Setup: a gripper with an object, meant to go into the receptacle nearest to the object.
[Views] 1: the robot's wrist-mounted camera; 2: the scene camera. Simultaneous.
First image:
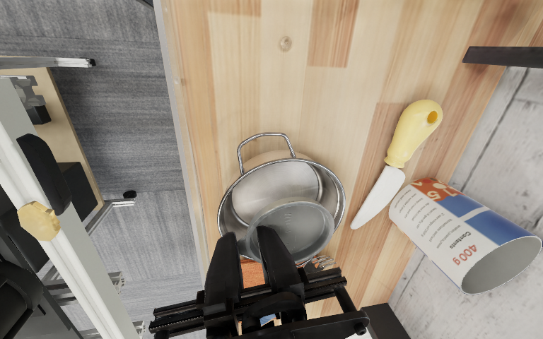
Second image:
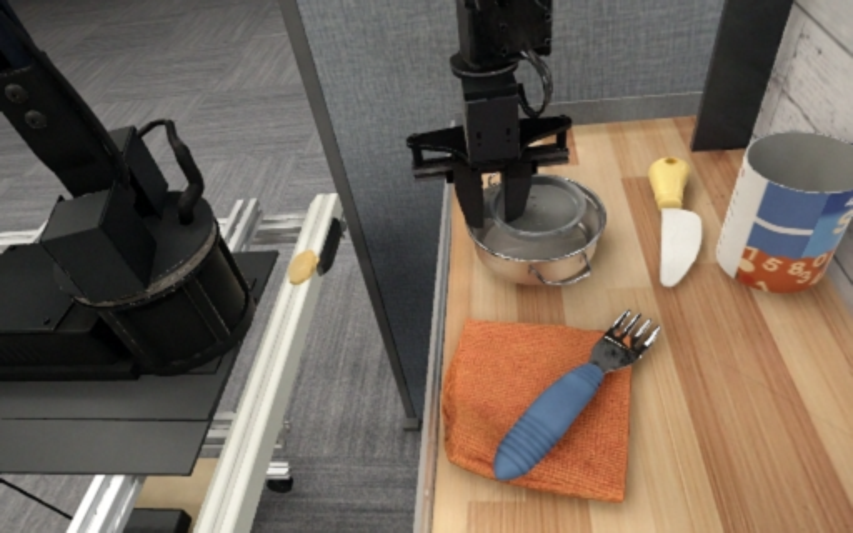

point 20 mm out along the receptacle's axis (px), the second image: (534, 190)
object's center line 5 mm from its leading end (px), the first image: (290, 234)
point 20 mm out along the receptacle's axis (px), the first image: (292, 238)
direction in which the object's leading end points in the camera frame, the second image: [0.13, 0.67, 0.73]
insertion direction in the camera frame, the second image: [0.14, 0.71, 0.69]
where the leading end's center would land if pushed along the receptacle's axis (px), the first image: (286, 223)
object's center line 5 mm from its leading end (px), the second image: (537, 206)
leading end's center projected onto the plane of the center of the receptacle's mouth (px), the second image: (536, 218)
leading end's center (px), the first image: (288, 229)
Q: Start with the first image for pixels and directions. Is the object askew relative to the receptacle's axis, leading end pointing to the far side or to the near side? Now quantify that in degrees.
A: near side, 4 degrees
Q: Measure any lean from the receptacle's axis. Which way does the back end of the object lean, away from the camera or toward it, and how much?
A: Away from the camera, 4 degrees.
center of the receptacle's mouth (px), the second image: (534, 213)
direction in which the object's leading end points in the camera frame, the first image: [-0.20, -0.52, 0.83]
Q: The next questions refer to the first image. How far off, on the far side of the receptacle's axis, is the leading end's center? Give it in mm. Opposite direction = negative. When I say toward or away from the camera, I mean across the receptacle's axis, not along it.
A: +5.5
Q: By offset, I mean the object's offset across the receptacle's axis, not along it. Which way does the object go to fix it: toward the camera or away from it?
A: Toward the camera, 5.5 mm.
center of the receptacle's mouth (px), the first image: (284, 218)
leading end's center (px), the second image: (536, 211)
